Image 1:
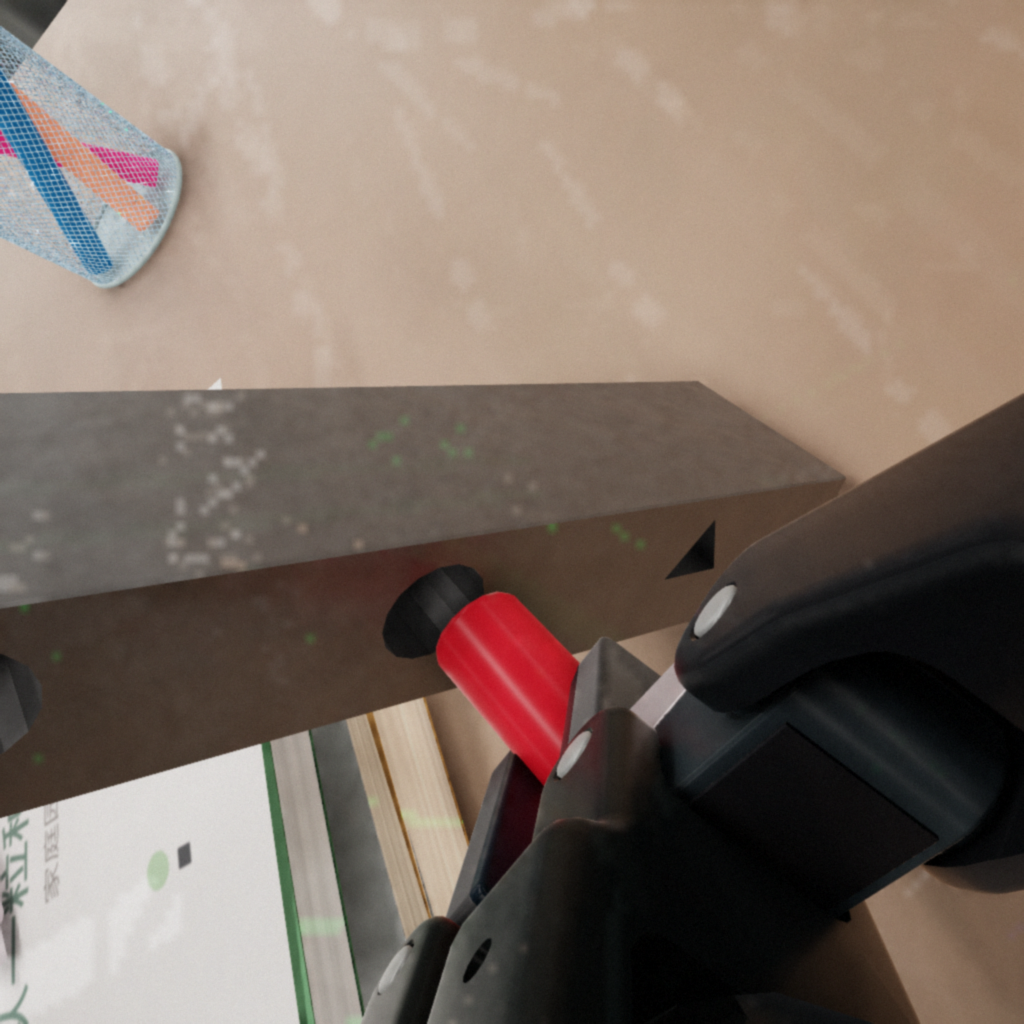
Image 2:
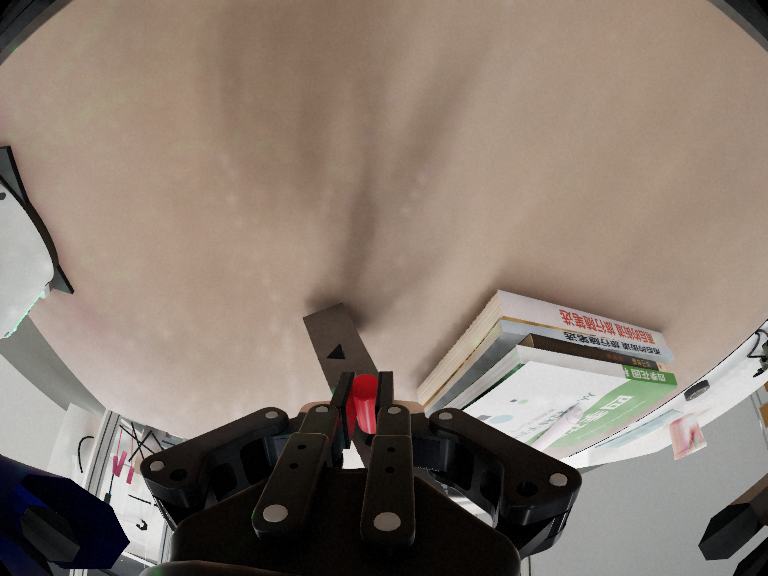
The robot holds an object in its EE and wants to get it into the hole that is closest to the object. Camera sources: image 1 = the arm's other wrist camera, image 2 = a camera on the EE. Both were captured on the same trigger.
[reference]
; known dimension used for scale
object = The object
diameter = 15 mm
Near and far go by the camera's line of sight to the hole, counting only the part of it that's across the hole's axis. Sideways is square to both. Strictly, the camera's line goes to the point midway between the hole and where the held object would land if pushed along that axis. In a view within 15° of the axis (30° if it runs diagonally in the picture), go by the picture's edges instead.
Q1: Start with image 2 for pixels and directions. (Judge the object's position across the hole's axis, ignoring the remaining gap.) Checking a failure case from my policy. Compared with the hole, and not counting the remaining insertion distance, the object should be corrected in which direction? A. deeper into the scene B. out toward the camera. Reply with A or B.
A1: B
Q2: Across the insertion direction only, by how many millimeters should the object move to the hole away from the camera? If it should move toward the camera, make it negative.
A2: -5.0 mm
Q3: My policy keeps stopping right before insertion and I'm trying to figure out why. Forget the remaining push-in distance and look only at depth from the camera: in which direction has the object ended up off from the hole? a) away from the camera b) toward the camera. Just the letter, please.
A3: a
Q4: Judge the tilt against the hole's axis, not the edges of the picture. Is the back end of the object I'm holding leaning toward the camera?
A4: No.
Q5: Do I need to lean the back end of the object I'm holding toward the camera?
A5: Yes.
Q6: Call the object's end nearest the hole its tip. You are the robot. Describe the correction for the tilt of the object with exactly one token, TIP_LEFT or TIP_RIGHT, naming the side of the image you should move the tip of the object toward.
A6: TIP_RIGHT
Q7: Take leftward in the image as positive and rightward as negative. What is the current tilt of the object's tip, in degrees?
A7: 3°
